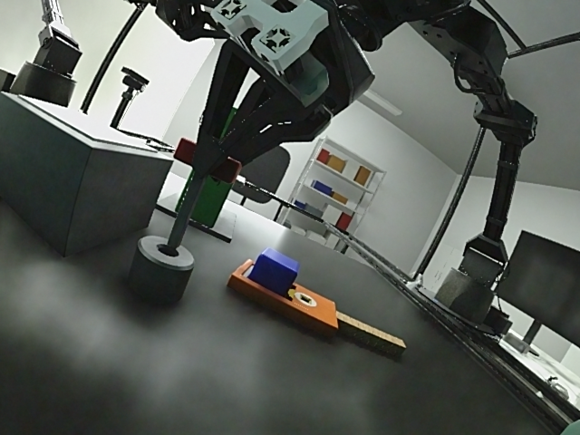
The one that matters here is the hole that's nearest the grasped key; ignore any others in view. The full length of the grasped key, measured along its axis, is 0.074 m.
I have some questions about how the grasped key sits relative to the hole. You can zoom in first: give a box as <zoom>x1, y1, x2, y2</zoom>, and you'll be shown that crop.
<zoom>100, 180, 200, 280</zoom>
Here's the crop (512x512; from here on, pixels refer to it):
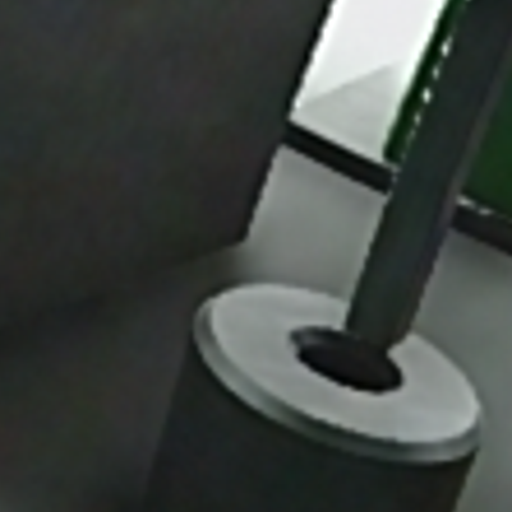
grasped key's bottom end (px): (373, 335)
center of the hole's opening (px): (345, 359)
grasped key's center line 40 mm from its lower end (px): (471, 76)
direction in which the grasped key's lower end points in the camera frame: [-0.43, 0.89, 0.12]
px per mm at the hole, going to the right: 7.1
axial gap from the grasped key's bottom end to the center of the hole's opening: 1.7 mm
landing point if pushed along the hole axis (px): (369, 346)
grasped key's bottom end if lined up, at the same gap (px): (349, 348)
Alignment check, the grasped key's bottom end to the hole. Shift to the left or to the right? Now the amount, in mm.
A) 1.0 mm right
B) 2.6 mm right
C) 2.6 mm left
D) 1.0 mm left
C
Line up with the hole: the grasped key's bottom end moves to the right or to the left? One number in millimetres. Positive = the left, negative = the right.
2.6
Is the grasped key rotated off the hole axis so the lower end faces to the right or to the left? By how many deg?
right, 1 degree
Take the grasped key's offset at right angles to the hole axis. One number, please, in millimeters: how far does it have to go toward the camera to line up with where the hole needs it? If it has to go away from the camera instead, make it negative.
+7.4 mm
